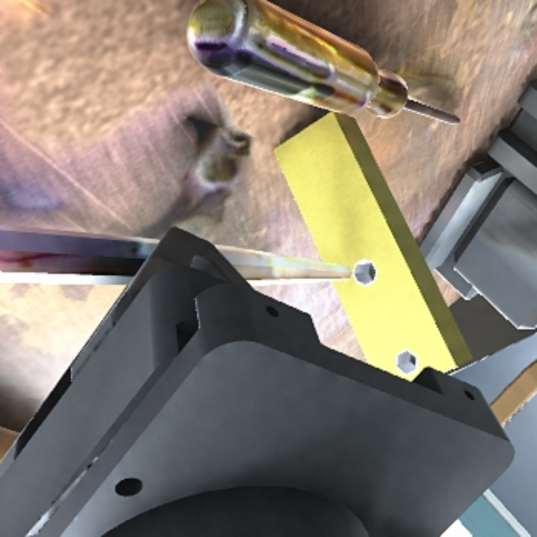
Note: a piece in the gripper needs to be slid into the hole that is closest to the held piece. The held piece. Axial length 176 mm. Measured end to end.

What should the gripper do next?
Tilt the piece's tail end 4° down in the image and 6° closer to the camera, pivoting on its leading end. Shift the piece 5 mm closer to the camera. Then guide it straight in.
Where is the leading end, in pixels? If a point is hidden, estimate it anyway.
(345, 273)
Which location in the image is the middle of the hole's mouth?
(365, 272)
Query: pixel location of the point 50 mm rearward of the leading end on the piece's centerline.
(269, 268)
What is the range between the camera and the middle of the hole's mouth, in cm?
29.4 cm
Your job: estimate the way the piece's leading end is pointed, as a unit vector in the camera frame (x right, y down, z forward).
[0.53, 0.16, 0.84]
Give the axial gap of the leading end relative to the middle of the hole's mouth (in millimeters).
9 mm
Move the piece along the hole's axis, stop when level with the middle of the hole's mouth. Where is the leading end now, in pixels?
(354, 272)
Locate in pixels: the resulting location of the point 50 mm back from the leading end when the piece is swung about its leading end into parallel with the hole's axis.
(282, 277)
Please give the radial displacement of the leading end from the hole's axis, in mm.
5 mm
